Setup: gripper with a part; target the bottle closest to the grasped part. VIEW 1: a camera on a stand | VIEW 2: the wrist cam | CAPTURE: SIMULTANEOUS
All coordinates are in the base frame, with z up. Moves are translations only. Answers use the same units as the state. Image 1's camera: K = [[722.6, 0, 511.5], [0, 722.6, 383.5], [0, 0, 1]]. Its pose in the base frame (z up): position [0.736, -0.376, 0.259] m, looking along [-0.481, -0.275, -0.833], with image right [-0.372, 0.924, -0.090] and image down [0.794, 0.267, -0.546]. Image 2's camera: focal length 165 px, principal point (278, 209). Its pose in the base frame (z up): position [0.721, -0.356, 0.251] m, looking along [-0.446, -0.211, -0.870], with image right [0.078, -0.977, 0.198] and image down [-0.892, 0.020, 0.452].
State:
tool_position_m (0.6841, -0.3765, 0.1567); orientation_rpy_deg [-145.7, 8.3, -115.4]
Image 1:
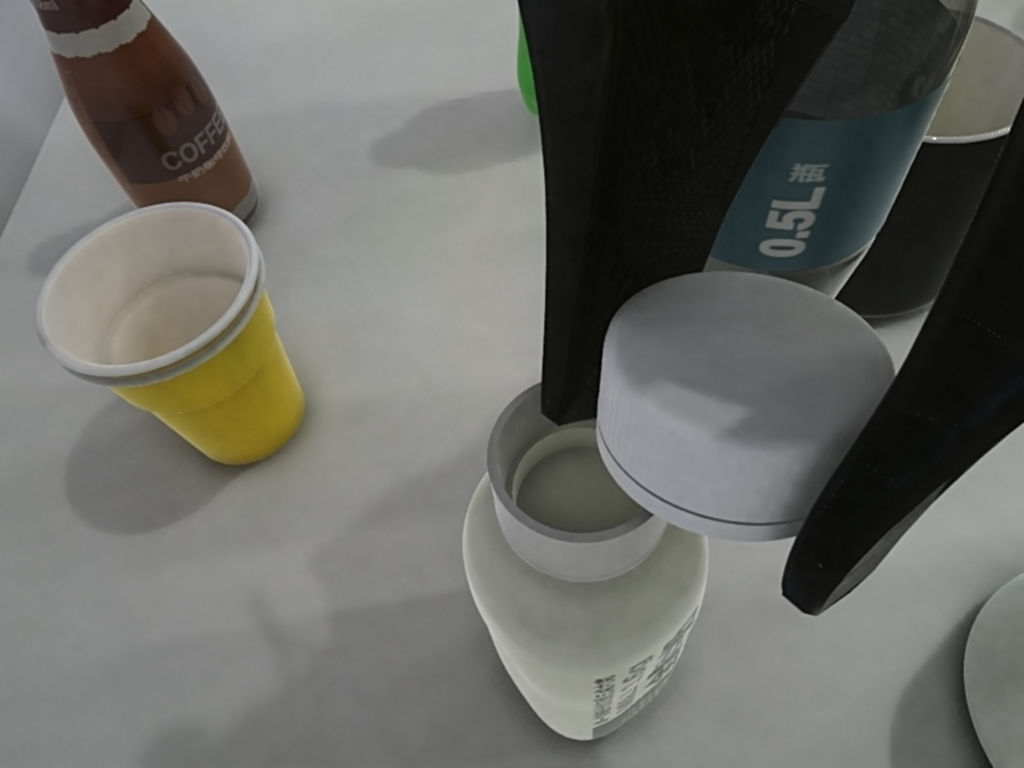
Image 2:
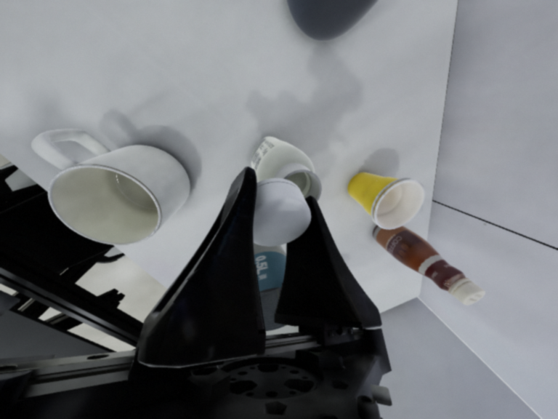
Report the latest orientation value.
[-145.7, 8.3, -115.4]

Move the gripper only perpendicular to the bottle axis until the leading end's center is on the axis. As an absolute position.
(0.6869, -0.3987, 0.1567)
